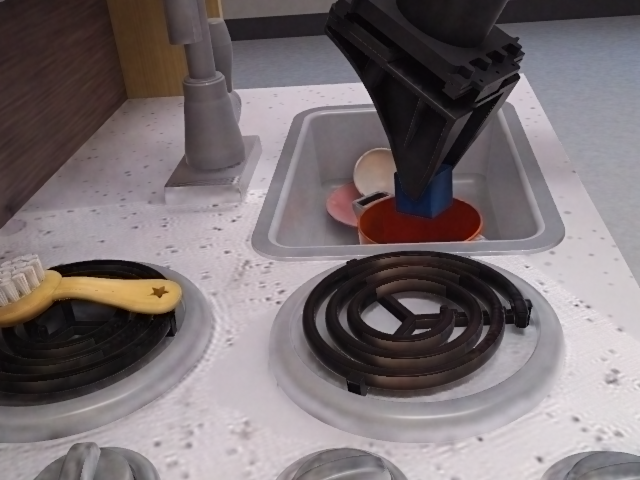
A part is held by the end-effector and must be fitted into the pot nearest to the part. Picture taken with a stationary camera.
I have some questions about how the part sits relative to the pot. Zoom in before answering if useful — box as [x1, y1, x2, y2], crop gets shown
[320, 30, 580, 290]
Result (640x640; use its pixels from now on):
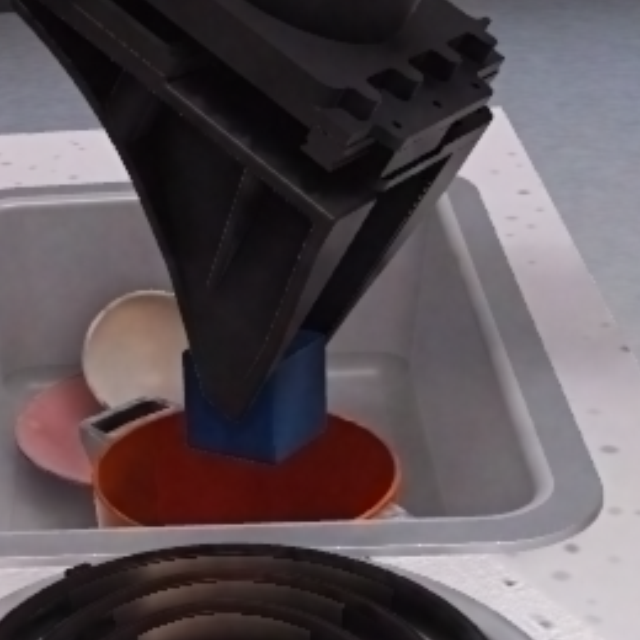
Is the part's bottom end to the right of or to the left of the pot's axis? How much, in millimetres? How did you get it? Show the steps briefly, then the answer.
Bottom at [256, 440], pot at [244, 467]
Gap along the axis ≈ 11.0 mm
Pushed straight in, it lands at [257, 476]
Its miss has a component of 12.8 px to the right
Scale that way ≈ 3.68 px/mm
Offset = 12.8 / 3.68 = 3.5 mm
=> Right, 3.5 mm
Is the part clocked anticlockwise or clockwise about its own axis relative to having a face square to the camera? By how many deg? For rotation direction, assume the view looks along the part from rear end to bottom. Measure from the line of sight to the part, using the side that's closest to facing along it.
Clockwise, 32°
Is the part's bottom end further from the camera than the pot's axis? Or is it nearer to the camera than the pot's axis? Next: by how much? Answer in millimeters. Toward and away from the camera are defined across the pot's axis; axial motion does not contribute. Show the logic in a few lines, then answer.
Bottom at [256, 440], pot at [244, 467]
Gap along the axis ≈ 11.0 mm
Pushed straight in, it lands at [257, 476]
Its miss has a component of 8.3 px nearer to the camera
Scale that way ≈ 1.71 px/mm
Offset = 8.3 / 1.71 = 4.9 mm
=> Nearer, 4.9 mm
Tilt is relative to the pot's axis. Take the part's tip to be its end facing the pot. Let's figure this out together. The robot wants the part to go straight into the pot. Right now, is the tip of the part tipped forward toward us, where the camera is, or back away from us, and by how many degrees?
Forward toward us, 4 degrees.
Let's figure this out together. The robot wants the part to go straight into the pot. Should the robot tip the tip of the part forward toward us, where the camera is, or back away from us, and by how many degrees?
Back away from us, 4 degrees.
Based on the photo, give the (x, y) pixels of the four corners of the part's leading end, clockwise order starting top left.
[184, 449], [239, 413], [329, 430], [275, 469]
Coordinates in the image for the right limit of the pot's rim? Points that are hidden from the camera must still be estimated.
[394, 464]
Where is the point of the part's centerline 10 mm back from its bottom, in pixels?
[255, 405]
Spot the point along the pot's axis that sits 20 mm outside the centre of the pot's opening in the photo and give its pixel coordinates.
[243, 402]
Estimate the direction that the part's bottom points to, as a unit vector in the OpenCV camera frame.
[0.09, 0.90, 0.43]
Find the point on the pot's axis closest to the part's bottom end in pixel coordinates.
[243, 432]
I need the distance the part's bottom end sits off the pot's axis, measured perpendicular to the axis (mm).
6.0 mm
